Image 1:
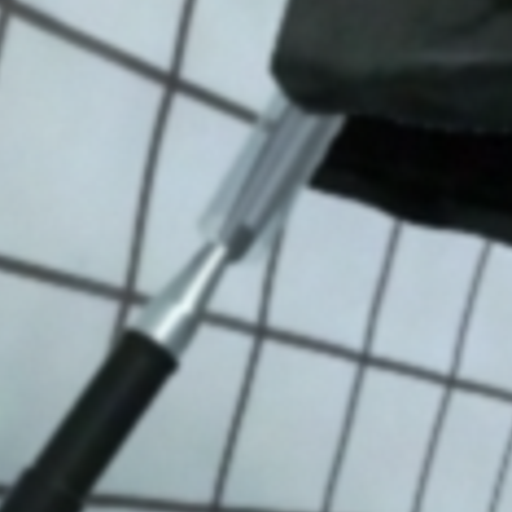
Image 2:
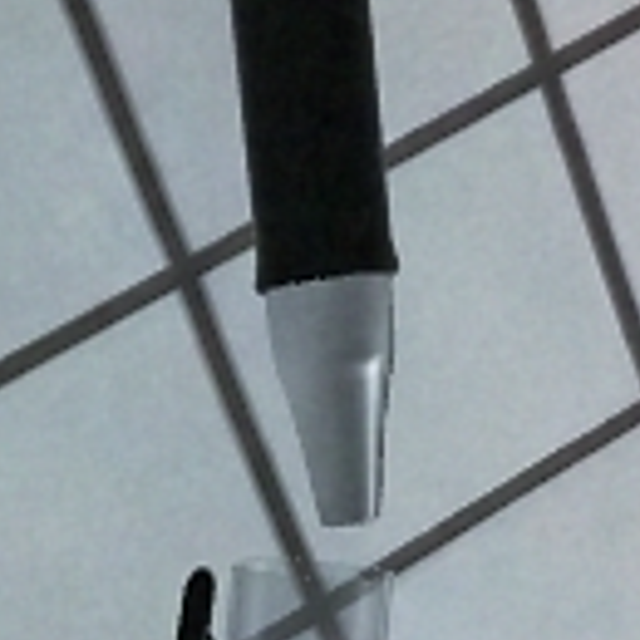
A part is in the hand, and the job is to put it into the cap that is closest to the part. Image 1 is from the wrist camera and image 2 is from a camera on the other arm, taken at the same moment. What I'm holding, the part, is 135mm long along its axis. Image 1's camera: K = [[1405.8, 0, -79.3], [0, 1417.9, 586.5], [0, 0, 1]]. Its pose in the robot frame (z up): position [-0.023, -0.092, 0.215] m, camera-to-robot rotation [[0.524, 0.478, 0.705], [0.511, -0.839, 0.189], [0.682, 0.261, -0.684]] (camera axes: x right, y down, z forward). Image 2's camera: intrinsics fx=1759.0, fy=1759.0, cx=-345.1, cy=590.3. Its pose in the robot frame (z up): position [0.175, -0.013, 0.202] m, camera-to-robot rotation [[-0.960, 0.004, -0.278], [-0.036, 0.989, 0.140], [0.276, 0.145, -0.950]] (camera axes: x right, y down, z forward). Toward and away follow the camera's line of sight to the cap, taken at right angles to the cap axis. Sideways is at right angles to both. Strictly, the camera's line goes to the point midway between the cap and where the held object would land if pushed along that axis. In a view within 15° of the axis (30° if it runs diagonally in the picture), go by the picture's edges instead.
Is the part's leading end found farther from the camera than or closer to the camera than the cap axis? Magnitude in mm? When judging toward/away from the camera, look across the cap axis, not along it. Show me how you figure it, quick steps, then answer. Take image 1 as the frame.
Image 1: leading end at (220, 247), cap at (231, 239)
Image 2: leading end at (350, 525), cap at (311, 568)
Let g be the gap along the axis, d the offset away from image 1's camera, and s the offset to the right in image 1
s ≈ -0.6 mm
In image 1 it looks 1.5 mm out along the axis: 0.87 g + 0.49 d = 1.5
In image 2 it looks 2.1 mm across the axis (right is positive): -1.0 d - 0.06 s = 2.1
Solving: g = 2.9 mm, d = -2.1 mm
Answer: 2.1 mm closer
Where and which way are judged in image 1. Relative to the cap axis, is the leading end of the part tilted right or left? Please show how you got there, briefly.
Leading end at (220, 247)
30 mm back along its center line: (85, 442)
If it were straight, that would be at (107, 443)
The difference has a component of 19.0 px left
At about 8.03 px/mm, that's 19.0 / 8.03 = 2.4 mm
Its tail end leans asin(2.4 / 30) = 5° that way, so its leading end points right
Answer: right
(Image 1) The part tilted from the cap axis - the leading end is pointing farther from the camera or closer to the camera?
closer
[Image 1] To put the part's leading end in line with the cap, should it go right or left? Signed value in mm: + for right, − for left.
+0.6
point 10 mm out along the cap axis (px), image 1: (194, 302)
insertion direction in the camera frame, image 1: [0.51, -0.84, 0.19]
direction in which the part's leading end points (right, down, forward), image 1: [0.57, -0.82, 0.00]
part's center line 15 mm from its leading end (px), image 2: (327, 289)
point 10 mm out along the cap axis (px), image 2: (326, 410)
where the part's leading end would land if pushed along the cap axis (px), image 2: (346, 570)
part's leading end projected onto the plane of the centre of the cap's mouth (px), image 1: (231, 229)
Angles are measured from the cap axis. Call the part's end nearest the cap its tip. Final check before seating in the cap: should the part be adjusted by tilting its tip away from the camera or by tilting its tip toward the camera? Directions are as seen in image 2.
It should be adjusted by tilting its tip 5° away from the camera.
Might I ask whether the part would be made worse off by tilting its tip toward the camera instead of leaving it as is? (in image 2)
Yes
